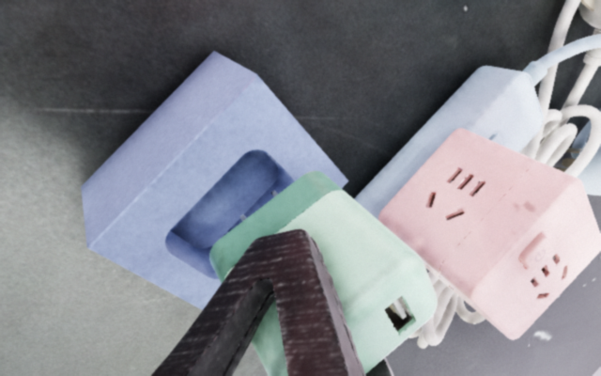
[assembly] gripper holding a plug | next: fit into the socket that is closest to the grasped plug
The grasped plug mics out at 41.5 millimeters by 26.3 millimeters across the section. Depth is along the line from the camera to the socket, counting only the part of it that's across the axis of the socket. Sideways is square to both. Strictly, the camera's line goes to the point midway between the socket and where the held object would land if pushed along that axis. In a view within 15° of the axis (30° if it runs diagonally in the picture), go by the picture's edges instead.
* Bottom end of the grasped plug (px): x=259, y=206
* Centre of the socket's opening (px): x=237, y=217
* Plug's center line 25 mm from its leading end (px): x=293, y=250
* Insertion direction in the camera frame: [-0.45, -0.41, 0.79]
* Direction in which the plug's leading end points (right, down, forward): [-0.47, -0.47, 0.75]
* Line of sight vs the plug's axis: 39 degrees
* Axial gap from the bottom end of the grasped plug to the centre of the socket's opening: 6.0 mm
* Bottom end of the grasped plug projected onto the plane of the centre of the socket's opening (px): x=252, y=198
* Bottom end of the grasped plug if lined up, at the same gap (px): x=243, y=226
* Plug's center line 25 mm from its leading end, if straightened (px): x=292, y=246
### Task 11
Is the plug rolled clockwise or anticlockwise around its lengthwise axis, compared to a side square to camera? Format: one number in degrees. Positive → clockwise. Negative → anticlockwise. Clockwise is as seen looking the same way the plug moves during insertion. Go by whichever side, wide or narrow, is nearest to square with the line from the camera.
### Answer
1
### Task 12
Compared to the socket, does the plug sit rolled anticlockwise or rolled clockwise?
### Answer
Clockwise
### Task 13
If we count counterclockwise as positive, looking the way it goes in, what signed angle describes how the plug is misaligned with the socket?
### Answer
-10°
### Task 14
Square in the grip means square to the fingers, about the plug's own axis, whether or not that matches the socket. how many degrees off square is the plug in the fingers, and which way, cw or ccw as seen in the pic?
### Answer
2° cw
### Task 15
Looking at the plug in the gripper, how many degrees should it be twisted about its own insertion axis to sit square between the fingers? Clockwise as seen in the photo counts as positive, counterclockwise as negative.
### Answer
-2°
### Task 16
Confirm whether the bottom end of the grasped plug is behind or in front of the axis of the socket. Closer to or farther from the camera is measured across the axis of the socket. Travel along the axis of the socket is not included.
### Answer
In front
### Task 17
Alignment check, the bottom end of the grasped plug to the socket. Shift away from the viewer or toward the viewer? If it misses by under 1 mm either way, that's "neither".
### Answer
Away
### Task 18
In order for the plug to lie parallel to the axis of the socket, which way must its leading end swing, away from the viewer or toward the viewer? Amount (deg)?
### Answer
4 degrees away
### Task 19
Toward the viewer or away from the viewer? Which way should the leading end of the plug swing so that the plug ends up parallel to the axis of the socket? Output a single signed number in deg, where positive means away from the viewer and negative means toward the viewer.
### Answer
4
